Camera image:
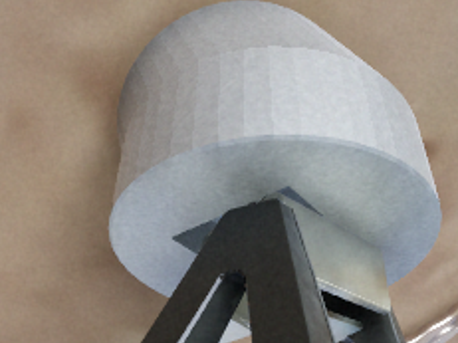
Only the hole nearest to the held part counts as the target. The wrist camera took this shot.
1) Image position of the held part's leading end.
x=292, y=239

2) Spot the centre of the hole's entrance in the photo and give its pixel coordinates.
x=276, y=250

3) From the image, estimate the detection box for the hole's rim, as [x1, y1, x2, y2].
[170, 185, 372, 296]

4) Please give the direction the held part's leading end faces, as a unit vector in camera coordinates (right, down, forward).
[0.02, -0.76, 0.65]

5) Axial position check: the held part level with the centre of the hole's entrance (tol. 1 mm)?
Yes

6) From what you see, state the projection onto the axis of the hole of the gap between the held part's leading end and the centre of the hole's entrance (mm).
0.7 mm

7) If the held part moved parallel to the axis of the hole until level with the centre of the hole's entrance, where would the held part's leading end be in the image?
x=292, y=236

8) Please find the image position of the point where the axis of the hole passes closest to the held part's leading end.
x=276, y=252

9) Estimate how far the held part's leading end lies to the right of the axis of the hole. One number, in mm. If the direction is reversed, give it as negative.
3.7

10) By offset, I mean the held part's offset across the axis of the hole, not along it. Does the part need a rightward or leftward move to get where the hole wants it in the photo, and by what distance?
Leftward, 3.7 mm

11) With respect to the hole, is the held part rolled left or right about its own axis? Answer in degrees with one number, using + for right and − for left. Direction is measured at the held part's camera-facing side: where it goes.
-11

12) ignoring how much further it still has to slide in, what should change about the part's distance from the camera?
make it farther
